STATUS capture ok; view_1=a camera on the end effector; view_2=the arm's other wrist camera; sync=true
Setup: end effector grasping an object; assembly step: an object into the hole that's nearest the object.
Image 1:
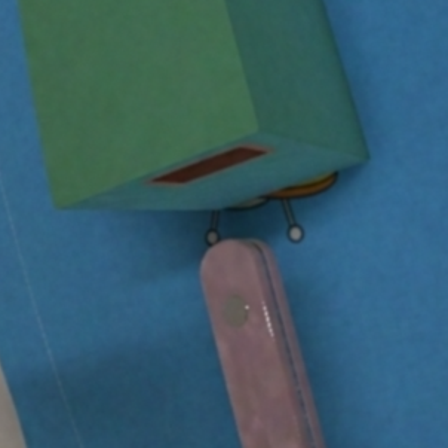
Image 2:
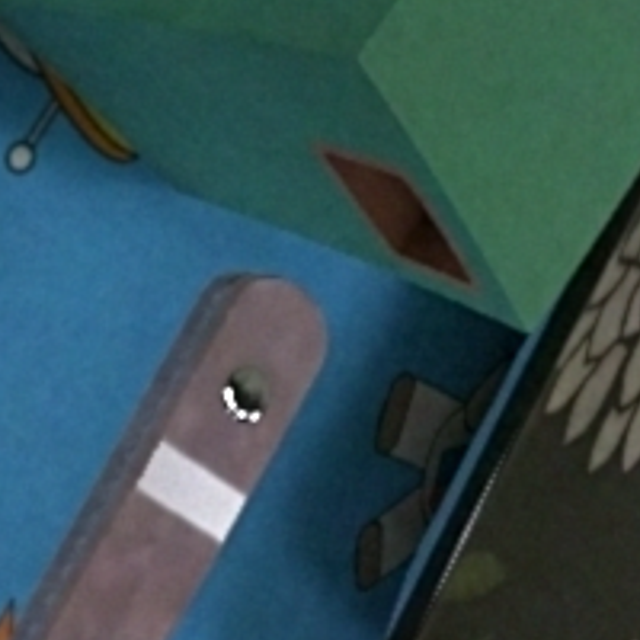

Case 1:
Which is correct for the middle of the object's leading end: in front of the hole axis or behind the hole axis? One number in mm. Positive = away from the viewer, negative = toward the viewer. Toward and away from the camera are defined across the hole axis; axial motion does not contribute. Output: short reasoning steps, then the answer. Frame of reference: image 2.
Image 2: leading end at (285, 285), hole at (400, 218)
Image 1: leading end at (230, 241), hole at (209, 166)
Let g be the gap along the axis, d the offset away from image 2's camera, and s the offset to the right in image 2
s ≈ -5.3 mm
In image 2 it looks 12.1 mm out along the axis: 0.94 g + 0.34 d + 0.01 s = 12.1
In image 1 it looks 0.4 mm across the axis (right is positive): 0.97 d + 0.25 s = 0.4
Solving: g = 12.3 mm, d = 1.8 mm
So: 1.8
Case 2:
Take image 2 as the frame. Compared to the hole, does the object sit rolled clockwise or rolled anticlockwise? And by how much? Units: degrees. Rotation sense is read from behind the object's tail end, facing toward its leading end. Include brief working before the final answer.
Across its leading end, its midline runs from (253, 260) to (314, 309)
Matched to the hole, that would run from (261, 261) to (307, 308)
So it's rolled about 13° anticlockwise
So: Anticlockwise, 13°
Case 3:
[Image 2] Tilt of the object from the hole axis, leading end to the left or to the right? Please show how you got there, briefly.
Leading end at (285, 285)
30 mm back along its center line: (139, 550)
If it were straight, that would be at (109, 530)
The difference has a component of 36.5 px to the right
At about 10.42 px/mm, that's 36.5 / 10.42 = 3.5 mm
Its tail end leans asin(3.5 / 30) = 7° that way, so its leading end points to the left
So: Left
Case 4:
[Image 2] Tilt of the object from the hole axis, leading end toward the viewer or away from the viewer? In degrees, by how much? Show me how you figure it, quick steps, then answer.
If it were straight, the object would be seen about 76° from end-on
It's seen about 74° from end-on
Its tail end leans 76 - 74 = 2° toward the viewer, so its leading end points away from the viewer
So: Away, 2°
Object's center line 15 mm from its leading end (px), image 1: (252, 327)
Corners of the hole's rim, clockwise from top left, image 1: (148, 181), (239, 146), (269, 152), (184, 183)
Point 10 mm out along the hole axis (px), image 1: (224, 225)
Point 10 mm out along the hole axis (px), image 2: (345, 296)
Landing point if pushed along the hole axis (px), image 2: (352, 191)
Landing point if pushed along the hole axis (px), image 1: (213, 172)
